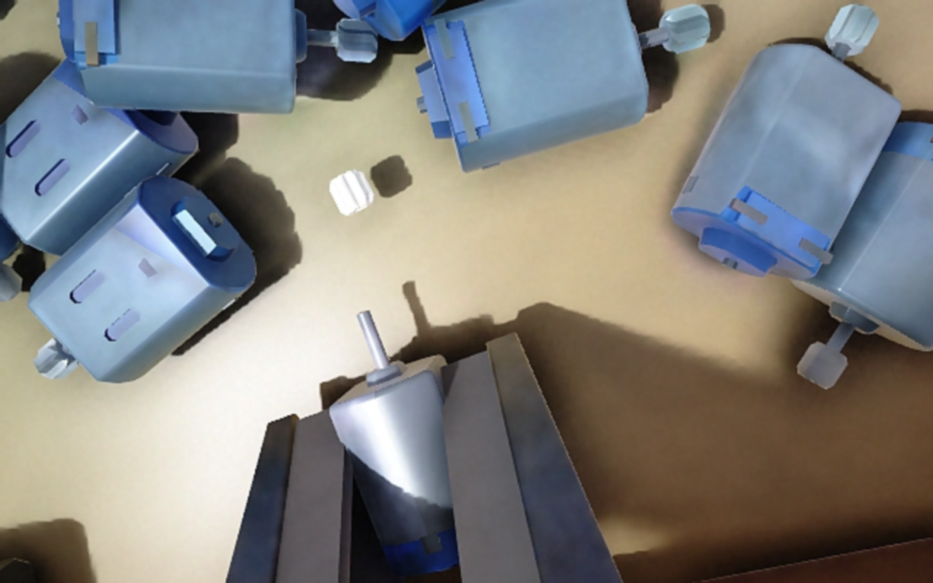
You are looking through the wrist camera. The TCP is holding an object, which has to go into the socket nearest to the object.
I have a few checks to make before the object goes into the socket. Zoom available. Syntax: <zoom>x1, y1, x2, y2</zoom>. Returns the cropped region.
<zoom>160, 120, 530, 490</zoom>
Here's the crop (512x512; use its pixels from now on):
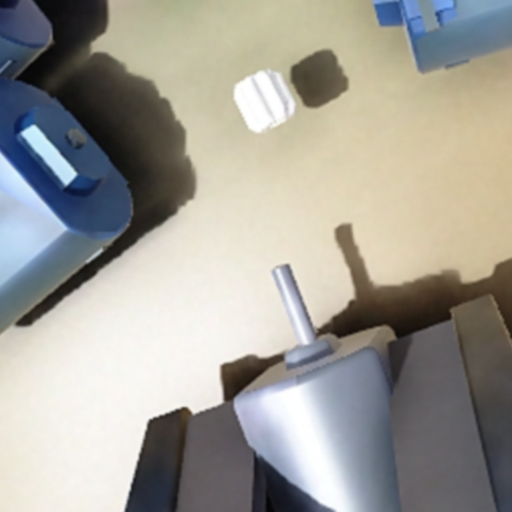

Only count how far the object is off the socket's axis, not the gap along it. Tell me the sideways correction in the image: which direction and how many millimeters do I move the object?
Right, 6.2 mm

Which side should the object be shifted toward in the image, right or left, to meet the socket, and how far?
Right, 6.2 mm

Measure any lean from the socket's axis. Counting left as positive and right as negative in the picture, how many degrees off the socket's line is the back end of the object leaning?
6°

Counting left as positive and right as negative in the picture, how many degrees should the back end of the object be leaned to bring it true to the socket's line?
-6°
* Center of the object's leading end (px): (279, 265)
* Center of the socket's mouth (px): (276, 123)
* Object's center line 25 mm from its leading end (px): (369, 499)
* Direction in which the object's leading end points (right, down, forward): [-0.36, -0.93, -0.03]
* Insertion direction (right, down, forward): [-0.46, -0.89, -0.03]
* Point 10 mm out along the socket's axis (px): (322, 213)
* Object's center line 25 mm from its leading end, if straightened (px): (395, 488)
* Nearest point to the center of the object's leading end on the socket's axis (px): (334, 236)
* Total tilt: 6°
